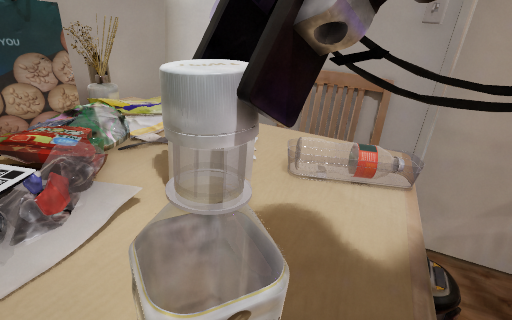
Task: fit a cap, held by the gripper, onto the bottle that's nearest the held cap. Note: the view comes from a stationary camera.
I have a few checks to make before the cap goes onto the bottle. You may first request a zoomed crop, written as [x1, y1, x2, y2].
[130, 30, 280, 180]
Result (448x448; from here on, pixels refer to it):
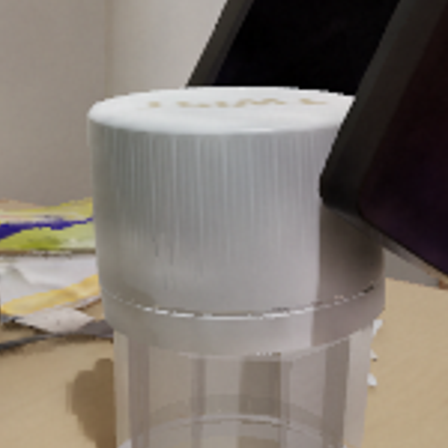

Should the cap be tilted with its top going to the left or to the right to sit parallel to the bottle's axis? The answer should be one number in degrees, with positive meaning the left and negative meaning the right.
-4.9

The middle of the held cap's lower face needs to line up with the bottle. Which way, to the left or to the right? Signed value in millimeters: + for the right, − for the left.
-1

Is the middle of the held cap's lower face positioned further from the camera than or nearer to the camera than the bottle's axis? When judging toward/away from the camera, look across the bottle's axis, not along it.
Nearer

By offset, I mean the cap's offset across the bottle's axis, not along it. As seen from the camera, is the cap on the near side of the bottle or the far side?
near

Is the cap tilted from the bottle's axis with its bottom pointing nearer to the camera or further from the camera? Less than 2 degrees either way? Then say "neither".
neither

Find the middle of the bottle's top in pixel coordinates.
(241, 320)

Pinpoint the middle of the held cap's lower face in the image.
(246, 299)

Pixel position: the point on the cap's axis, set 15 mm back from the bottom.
(238, 168)

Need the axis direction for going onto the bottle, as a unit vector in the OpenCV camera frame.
[-0.09, 0.91, 0.40]

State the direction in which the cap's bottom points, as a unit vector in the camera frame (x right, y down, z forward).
[-0.01, 0.90, 0.43]

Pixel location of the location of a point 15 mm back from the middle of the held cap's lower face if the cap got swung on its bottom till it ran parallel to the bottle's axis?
(250, 167)
